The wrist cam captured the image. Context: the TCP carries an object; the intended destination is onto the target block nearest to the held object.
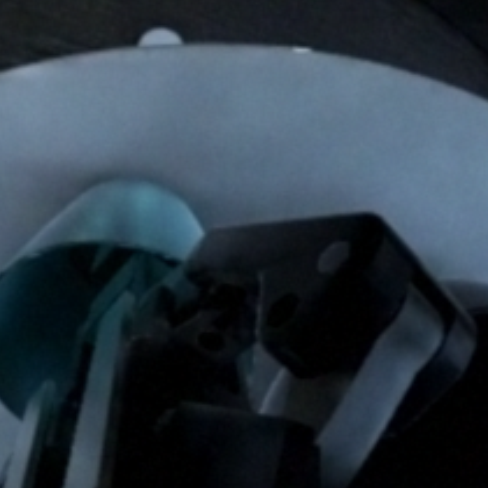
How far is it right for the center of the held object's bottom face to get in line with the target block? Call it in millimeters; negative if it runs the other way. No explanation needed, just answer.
-3.3
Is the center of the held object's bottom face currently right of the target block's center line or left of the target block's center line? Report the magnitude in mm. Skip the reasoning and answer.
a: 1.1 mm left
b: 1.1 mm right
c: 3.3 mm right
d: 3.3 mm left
c
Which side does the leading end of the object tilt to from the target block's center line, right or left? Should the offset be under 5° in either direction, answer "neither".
neither
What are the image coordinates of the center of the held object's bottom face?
(143, 298)
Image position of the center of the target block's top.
(137, 272)
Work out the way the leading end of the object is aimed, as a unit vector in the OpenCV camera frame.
[0.06, -0.37, 0.93]
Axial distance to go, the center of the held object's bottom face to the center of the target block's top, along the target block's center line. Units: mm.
17.4 mm
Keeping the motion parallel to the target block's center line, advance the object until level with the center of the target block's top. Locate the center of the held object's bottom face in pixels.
(145, 274)
